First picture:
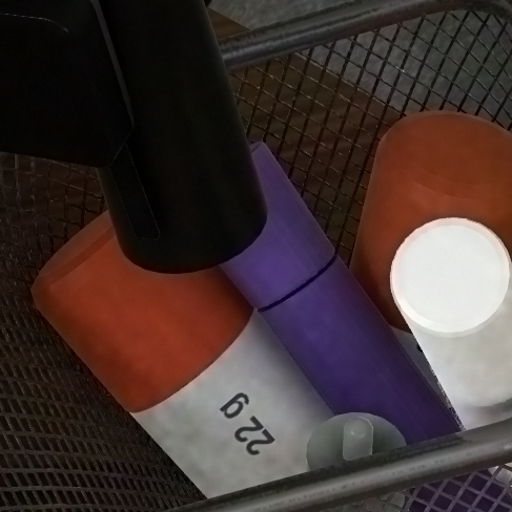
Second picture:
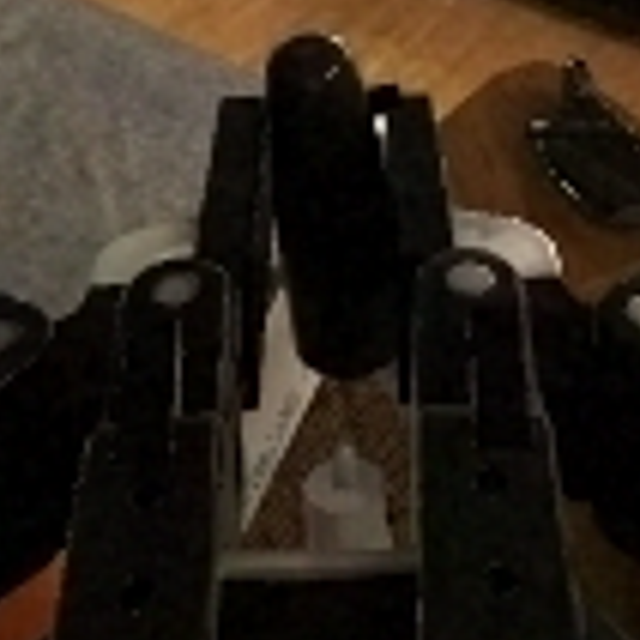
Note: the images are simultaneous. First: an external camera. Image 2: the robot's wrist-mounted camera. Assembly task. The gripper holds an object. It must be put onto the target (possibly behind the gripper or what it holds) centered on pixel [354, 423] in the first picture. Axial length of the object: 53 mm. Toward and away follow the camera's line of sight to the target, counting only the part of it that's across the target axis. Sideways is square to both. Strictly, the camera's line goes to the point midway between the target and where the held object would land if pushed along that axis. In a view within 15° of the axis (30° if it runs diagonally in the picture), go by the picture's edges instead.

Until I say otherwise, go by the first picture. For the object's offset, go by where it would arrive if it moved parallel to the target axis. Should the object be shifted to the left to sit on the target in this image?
No
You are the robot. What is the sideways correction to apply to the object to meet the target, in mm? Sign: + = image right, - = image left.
+6.7 mm
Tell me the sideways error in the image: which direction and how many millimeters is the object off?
Left, 6.7 mm
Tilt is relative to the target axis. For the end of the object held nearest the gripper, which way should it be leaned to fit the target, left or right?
left
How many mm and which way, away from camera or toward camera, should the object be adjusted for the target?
4.4 mm toward the camera.
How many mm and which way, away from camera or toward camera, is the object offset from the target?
4.4 mm away from the camera.
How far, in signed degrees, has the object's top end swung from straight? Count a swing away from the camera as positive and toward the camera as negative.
+2°
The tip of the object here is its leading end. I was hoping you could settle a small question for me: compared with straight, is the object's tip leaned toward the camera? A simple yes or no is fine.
Yes
